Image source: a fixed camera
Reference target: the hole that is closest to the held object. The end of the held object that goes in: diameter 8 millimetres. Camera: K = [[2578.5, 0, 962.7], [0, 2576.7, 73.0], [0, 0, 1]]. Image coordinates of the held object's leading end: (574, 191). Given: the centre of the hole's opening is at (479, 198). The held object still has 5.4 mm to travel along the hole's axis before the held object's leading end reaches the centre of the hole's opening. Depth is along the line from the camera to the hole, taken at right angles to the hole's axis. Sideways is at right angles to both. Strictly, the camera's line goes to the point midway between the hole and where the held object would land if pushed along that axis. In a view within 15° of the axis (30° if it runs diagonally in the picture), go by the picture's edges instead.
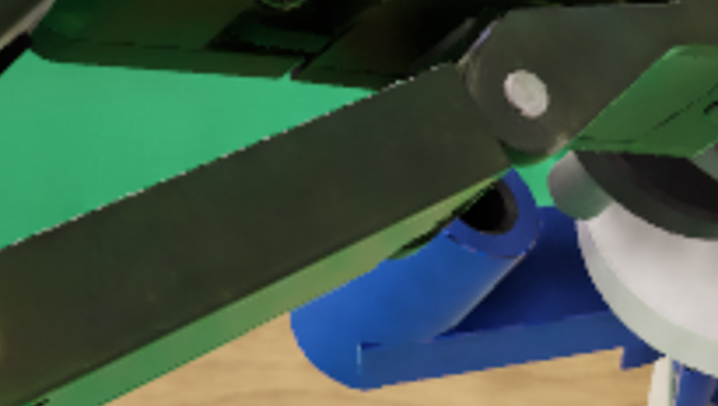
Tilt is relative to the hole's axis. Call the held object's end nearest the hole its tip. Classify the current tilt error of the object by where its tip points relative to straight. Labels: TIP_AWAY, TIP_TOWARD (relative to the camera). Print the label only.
TIP_AWAY

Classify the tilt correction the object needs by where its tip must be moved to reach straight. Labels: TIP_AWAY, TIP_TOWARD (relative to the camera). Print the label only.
TIP_TOWARD

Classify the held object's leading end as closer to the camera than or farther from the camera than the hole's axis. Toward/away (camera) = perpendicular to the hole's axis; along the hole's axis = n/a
farther

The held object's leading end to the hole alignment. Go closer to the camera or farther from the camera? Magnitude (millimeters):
6 mm closer
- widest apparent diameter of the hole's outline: 75 px
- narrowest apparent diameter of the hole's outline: 49 px
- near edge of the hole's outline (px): (462, 216)
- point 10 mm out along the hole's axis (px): (523, 149)
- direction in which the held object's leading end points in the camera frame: [-0.58, 0.43, 0.69]
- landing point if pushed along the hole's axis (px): (550, 217)
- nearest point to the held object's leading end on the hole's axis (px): (503, 172)
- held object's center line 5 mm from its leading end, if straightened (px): (596, 167)
